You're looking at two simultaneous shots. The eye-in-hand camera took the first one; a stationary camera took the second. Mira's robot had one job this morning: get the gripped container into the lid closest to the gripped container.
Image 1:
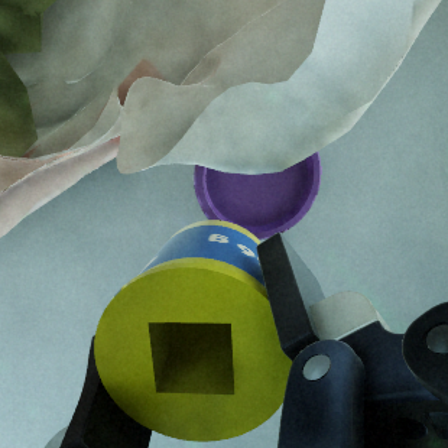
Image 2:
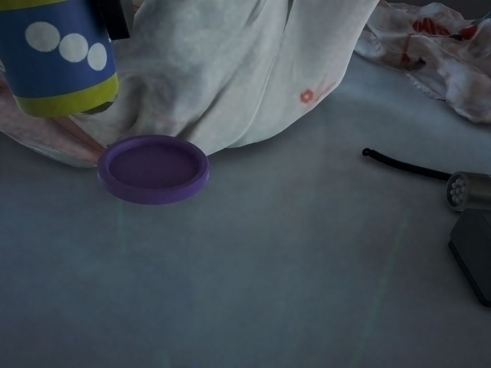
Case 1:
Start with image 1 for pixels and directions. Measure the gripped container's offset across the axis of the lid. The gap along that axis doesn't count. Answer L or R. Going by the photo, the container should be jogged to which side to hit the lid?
R

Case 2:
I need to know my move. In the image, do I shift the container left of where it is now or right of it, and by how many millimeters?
Right of it, 21.5 mm

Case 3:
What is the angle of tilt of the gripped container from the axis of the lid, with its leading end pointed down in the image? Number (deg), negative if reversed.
-4.5

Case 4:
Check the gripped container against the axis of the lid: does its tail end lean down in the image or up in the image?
down

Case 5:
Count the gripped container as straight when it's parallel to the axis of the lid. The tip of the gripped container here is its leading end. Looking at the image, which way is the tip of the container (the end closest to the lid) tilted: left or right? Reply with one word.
right

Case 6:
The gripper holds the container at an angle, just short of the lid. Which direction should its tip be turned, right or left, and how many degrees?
Left, 12.4 degrees

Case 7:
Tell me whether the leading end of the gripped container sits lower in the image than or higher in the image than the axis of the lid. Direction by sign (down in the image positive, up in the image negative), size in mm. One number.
25.2
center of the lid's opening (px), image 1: x=258, y=177
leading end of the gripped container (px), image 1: x=214, y=272
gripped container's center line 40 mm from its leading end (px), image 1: x=200, y=347
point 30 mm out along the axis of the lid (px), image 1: x=279, y=195
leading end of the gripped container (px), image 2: x=71, y=98
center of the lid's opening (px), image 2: x=154, y=160
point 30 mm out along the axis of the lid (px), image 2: x=155, y=102
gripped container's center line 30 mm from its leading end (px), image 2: x=45, y=20
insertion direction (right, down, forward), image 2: [-0.13, 0.80, 0.58]
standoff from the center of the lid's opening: 32.5 mm
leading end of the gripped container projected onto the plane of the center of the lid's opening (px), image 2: x=79, y=165
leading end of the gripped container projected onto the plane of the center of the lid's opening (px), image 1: x=203, y=240
